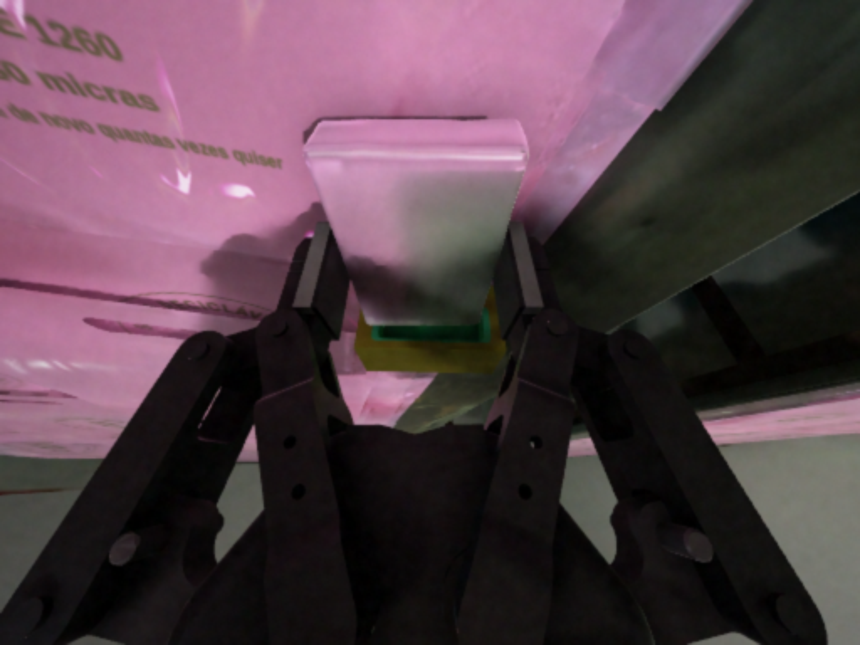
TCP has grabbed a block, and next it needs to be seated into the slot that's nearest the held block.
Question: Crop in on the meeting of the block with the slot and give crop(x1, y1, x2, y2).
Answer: crop(230, 70, 600, 440)
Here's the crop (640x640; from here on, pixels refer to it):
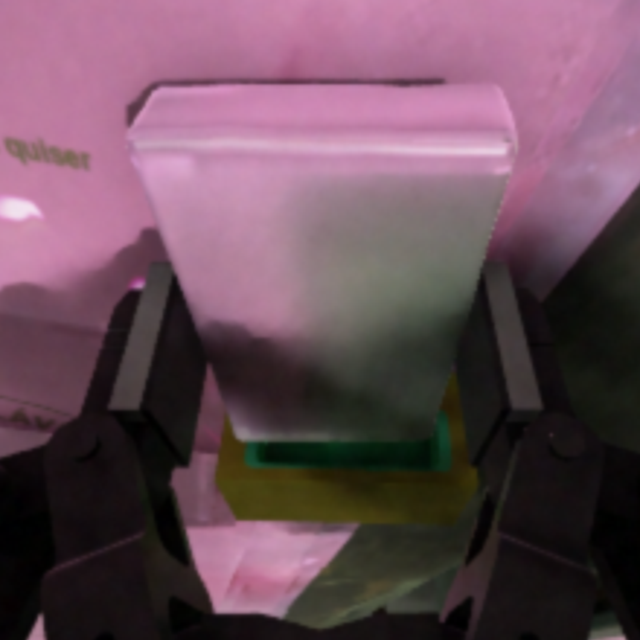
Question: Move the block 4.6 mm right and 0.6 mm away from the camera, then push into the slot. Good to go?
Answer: Not yet. Tilt the block's rear end 2.8° towards the camera, pivoting on its leading end. Then make that move, and push it straight in.
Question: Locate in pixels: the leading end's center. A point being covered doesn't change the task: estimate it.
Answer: x=334, y=417
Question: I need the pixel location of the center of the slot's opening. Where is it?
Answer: x=348, y=437
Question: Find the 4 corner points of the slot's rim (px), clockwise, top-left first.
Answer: x=262, y=408, x=436, y=412, x=441, y=467, x=255, y=463
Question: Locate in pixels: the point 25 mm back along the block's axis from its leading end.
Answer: x=331, y=359
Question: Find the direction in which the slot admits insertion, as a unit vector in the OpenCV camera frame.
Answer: [-0.02, 0.49, 0.87]
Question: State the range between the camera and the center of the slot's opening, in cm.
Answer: 14.8 cm
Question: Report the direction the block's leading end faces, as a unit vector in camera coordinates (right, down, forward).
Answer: [0.00, 0.54, 0.84]
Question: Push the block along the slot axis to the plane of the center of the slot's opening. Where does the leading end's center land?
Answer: x=334, y=438
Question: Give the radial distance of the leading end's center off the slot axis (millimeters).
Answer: 4.7
